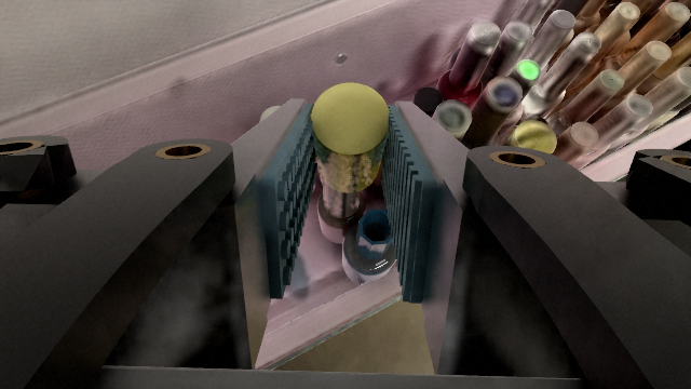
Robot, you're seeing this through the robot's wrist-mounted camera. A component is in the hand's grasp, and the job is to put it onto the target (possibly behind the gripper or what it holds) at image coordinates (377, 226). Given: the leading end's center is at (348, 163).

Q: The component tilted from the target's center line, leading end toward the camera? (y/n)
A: No

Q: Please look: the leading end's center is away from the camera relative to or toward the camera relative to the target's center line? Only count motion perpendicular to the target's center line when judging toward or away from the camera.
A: Away

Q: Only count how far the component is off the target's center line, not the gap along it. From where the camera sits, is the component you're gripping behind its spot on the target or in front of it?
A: Behind

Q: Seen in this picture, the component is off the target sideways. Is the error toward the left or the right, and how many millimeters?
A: Toward the left, 15 mm

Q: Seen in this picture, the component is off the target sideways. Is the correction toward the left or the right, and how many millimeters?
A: Toward the right, 15 mm

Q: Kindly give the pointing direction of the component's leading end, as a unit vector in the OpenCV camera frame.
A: [-0.01, 0.26, 0.96]

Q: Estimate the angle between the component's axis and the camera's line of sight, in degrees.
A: 20°

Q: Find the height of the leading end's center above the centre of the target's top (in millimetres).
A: 36 mm

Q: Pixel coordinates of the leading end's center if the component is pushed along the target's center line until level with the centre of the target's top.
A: (346, 199)

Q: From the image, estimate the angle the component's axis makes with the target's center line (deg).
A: 6°
